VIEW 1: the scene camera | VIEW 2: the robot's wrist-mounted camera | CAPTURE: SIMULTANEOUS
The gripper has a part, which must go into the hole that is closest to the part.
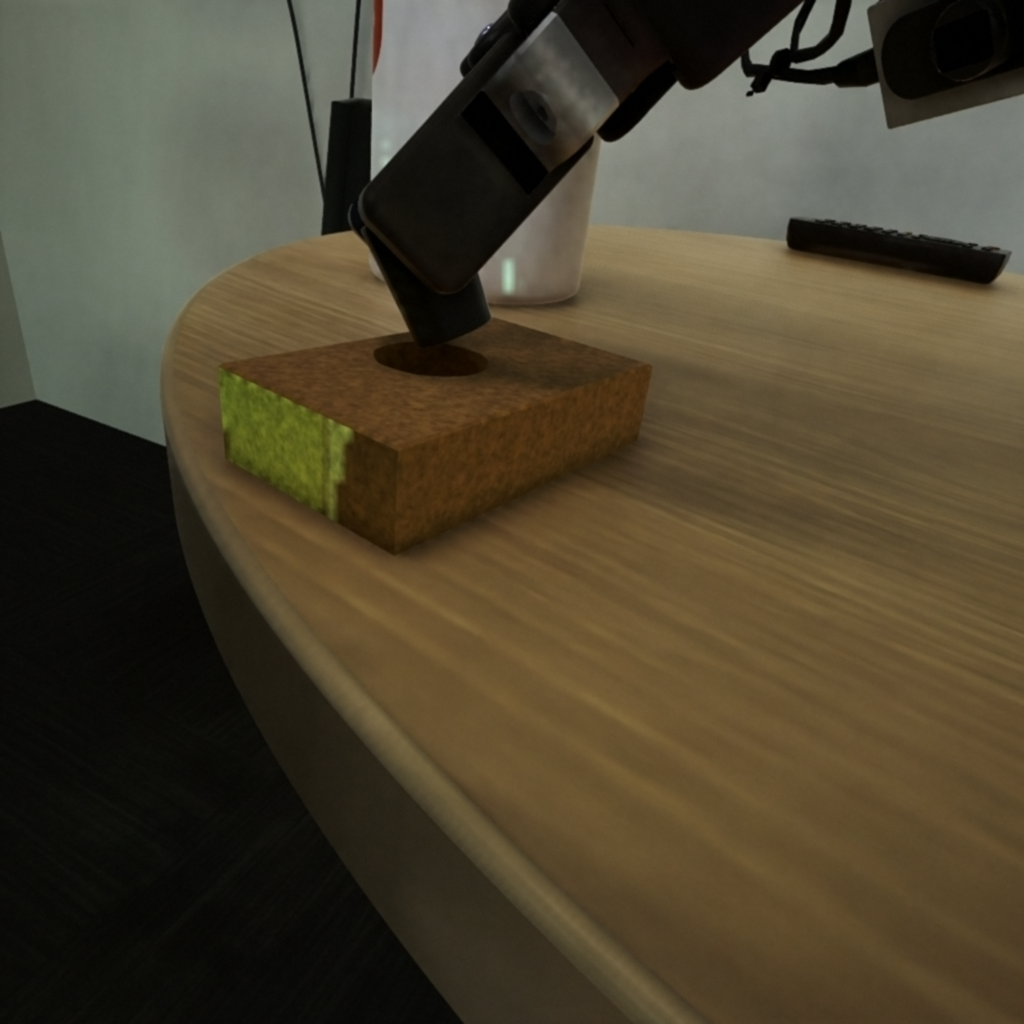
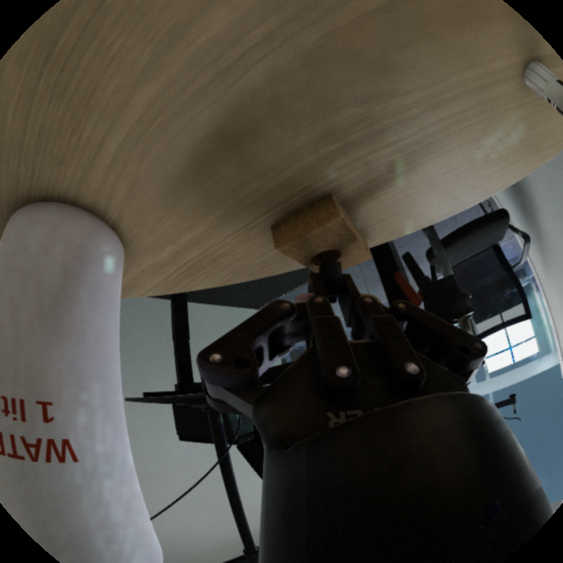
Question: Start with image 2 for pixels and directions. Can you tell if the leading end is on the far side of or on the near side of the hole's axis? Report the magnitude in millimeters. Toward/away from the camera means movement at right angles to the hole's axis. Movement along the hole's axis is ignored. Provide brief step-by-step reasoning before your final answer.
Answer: Image 2: leading end at [330, 261], hole at [326, 258]
Image 1: leading end at [454, 333], hole at [432, 358]
Let g be the gap along the axis, d the offset away from image 2's camera, and s the offset to the right in image 2
s ≈ 1.9 mm
In image 2 it looks 3.2 mm out along the axis: 0.9 g + 0.43 d = 3.2
In image 1 it looks 4.1 mm across the axis (right is positive): -0.87 d + 0.5 s = 4.1
Solving: g = 5.3 mm, d = -3.6 mm
Final answer: 3.6 mm to the near side
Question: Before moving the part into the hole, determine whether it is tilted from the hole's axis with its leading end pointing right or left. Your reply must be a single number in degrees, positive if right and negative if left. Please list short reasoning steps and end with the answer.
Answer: Leading end at [330, 261]
20 mm back along its center line: [329, 290]
If it were straight, that would be at [338, 287]
The difference has a component of 8.9 px left
At about 1.46 px/mm, that's 8.9 / 1.46 = 6.1 mm
Its back end leans asin(6.1 / 20) = 18° that way, so its leading end points right
Final answer: 18
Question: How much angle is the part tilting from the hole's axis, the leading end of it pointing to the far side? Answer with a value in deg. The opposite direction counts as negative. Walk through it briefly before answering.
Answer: If it were straight, the part would be seen about 66° from end-on
It's seen about 86° from end-on
Its back end leans 86 - 66 = 20° to the far side, so its leading end points to the near side
Final answer: -20
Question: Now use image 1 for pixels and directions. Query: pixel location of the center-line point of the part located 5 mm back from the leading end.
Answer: [444, 308]
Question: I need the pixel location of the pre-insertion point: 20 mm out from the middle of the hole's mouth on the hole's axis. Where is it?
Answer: [438, 251]
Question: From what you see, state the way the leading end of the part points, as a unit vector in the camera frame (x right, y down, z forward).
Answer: [0.35, 0.85, 0.39]
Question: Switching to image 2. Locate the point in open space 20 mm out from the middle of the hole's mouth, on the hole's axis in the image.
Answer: [333, 283]
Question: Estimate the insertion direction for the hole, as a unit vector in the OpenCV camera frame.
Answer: [-0.19, -0.90, 0.39]
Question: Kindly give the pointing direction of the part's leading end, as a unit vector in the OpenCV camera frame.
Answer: [0.01, -1.00, -0.02]
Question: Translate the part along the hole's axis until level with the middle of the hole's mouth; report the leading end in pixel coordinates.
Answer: [328, 255]
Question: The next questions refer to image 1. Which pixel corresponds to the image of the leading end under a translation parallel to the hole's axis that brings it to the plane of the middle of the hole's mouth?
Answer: [452, 359]
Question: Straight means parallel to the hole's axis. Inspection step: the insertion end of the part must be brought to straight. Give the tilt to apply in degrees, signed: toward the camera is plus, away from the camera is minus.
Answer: -6°
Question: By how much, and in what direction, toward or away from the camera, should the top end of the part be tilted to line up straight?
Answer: 6° toward the camera
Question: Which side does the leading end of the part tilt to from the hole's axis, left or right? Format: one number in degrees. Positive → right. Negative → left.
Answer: 26
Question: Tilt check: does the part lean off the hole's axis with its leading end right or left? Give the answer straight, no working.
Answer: Right
